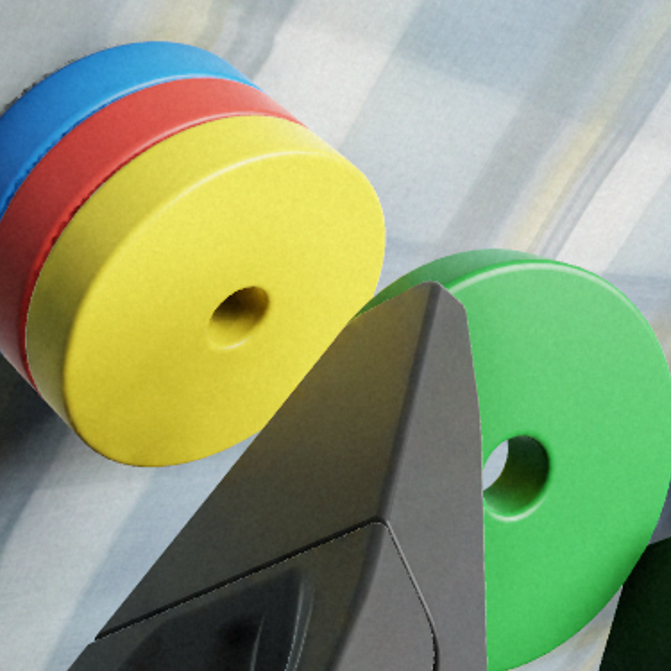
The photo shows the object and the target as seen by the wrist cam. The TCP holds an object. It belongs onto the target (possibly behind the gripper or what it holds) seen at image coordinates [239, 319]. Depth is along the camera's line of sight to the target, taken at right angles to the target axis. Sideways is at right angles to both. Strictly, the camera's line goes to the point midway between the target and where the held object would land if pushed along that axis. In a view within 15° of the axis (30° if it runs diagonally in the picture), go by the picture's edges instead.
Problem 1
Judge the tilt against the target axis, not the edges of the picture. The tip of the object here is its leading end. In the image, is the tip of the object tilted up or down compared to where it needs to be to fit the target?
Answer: down
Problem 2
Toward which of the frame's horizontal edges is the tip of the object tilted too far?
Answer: Toward the bottom edge
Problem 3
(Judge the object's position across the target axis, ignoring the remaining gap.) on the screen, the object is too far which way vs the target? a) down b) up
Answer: b
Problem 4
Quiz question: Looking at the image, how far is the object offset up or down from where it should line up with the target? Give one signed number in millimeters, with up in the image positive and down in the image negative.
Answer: +6.3 mm
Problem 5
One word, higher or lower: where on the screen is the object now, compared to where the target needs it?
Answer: higher
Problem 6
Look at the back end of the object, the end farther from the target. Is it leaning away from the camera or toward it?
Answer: Toward it
